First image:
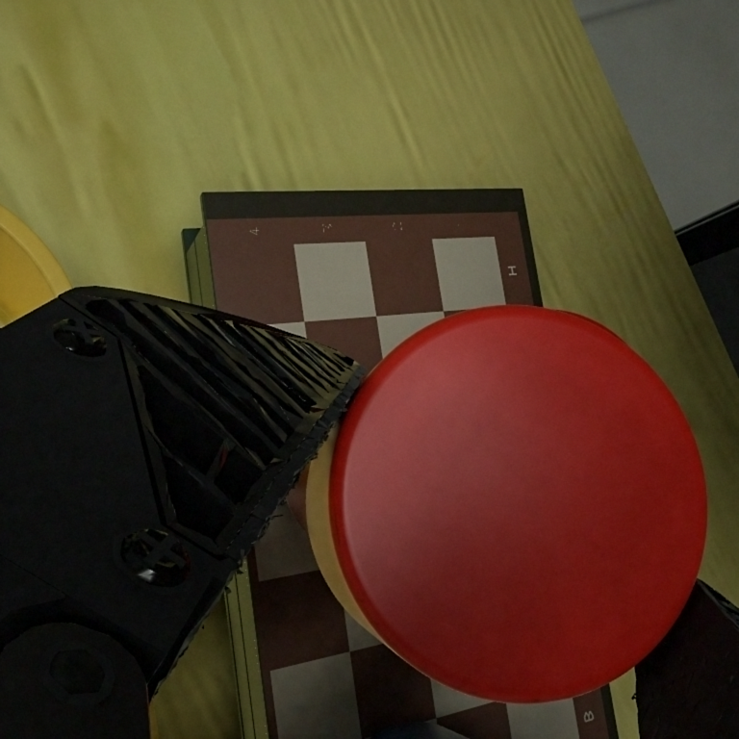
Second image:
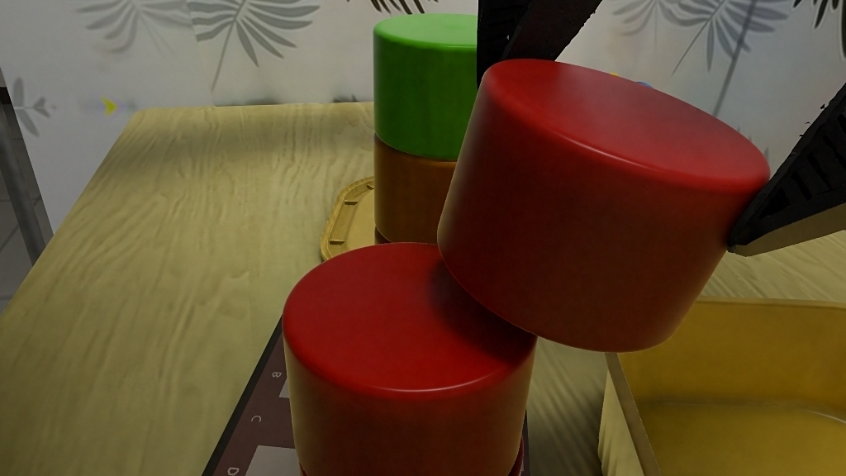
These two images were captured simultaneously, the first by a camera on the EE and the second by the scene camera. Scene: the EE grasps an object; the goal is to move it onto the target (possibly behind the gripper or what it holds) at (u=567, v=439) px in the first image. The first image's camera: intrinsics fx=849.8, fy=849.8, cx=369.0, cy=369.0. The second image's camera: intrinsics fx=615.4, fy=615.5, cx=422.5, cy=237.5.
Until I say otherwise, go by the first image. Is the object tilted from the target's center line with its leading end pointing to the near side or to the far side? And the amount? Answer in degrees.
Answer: Far side, 12°

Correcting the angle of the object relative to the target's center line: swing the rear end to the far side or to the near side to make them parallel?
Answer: Far side

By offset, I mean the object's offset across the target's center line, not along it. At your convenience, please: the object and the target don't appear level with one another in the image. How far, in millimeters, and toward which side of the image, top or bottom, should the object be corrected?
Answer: Toward the top, 9 mm

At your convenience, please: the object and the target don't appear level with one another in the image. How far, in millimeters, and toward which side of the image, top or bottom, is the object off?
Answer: Toward the bottom, 9 mm

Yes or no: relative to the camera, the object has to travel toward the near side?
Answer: No
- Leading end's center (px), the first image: (456, 501)
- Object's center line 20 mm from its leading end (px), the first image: (491, 498)
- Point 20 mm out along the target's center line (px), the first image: (633, 428)
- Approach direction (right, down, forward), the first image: [-0.37, 0.17, 0.91]
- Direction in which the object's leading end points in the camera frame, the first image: [-0.17, 0.17, 0.97]
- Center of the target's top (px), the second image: (411, 303)
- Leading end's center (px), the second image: (555, 267)
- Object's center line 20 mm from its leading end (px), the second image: (591, 187)
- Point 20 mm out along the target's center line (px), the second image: (414, 220)
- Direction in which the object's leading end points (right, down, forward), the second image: [-0.24, 0.82, 0.52]
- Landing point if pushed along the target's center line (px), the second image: (551, 293)
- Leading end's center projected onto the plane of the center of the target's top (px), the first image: (439, 502)

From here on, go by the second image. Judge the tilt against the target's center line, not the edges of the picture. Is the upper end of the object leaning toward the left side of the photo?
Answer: No

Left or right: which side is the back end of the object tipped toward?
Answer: Right
